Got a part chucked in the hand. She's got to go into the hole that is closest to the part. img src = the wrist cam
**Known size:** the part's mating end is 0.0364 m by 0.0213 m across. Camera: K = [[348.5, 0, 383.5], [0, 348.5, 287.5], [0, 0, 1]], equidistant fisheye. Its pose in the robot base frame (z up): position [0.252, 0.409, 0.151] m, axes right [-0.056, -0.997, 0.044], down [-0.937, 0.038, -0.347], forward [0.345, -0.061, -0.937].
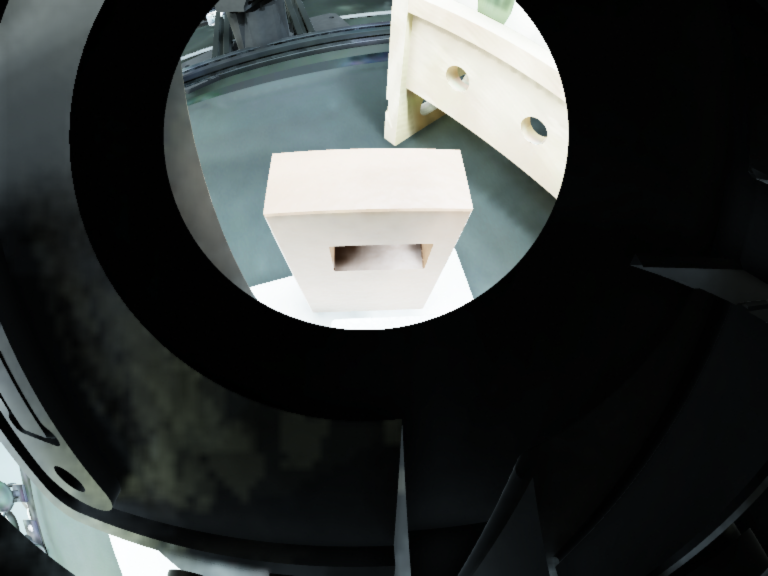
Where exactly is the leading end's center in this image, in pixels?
(385, 328)
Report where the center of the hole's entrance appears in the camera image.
(380, 258)
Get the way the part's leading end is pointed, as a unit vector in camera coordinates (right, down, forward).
[-0.06, -0.88, 0.47]
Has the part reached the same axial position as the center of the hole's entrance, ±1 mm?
no
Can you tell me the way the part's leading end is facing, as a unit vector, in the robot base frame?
[0.99, 0.00, -0.14]
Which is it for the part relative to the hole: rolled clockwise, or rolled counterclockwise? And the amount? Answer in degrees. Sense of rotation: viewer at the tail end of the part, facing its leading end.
counterclockwise, 1 degree
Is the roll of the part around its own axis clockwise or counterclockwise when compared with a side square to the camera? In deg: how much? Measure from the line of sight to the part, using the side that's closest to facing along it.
clockwise, 2 degrees
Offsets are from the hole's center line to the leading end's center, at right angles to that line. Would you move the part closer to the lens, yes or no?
No
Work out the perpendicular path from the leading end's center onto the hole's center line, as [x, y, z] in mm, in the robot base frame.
[0.0, 0.2, -3.4]
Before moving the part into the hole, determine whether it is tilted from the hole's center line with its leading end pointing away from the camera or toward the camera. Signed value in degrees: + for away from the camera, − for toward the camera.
+8
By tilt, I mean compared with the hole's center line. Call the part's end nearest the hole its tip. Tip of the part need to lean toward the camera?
Yes
